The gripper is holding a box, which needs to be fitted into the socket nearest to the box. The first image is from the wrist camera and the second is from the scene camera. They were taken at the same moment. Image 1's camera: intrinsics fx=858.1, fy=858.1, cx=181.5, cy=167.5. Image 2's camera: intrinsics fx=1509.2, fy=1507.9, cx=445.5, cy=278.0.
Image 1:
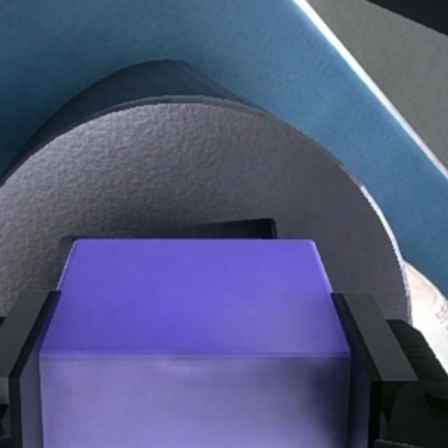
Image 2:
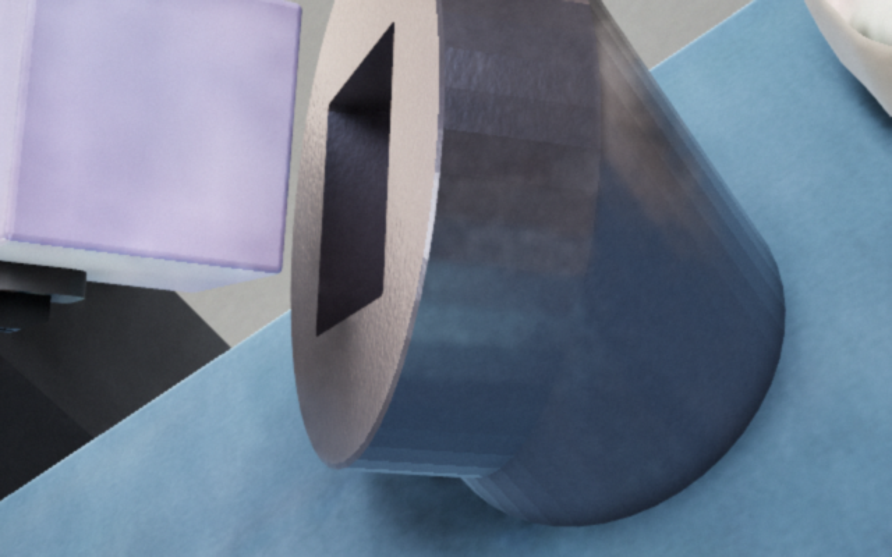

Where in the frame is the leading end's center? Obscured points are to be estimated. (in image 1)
[197, 345]

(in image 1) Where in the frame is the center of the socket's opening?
[179, 331]

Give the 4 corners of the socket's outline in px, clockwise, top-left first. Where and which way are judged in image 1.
[58, 236], [279, 215], [297, 424], [82, 443]

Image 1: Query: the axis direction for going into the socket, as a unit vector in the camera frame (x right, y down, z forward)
[0.02, -0.11, 0.99]

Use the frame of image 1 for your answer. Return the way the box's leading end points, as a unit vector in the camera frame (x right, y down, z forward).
[0.01, -0.28, 0.96]

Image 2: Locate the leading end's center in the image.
[247, 157]

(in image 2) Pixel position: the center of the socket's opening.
[353, 188]

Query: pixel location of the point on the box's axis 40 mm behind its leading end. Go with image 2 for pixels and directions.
[46, 125]

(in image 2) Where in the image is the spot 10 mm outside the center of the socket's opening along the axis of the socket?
[304, 182]

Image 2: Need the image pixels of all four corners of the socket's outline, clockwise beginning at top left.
[395, 19], [383, 295], [315, 337], [328, 100]

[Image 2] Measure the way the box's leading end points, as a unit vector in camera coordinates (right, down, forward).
[0.88, 0.11, 0.46]

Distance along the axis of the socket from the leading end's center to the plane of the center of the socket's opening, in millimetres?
21.2 mm

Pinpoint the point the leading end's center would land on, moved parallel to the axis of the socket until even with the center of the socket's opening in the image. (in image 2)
[350, 170]

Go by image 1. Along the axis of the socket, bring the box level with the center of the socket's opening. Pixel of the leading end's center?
[197, 317]

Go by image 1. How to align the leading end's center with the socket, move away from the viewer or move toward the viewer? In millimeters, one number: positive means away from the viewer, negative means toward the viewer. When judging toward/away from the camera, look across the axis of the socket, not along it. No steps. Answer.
+3.7

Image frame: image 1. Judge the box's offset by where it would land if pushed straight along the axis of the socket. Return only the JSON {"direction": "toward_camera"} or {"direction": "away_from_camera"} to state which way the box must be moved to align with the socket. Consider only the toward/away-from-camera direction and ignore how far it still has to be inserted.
{"direction": "away_from_camera"}

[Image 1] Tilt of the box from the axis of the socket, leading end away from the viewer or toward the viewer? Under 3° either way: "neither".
toward

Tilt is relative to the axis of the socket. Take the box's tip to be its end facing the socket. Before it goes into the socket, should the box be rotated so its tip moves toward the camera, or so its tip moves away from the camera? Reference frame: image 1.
It should be rotated so its tip moves away from the camera.

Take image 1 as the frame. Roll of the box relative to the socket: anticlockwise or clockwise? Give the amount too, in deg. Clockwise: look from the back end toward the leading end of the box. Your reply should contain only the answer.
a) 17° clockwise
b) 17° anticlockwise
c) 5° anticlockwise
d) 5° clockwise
d

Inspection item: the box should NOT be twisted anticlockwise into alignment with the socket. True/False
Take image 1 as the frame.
False

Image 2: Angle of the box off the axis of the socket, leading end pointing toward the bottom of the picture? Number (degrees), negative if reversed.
+2

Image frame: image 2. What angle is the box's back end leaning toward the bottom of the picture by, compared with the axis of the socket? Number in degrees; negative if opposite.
-2

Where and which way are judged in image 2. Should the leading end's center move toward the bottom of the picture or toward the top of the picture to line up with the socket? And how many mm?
down, 3.6 mm
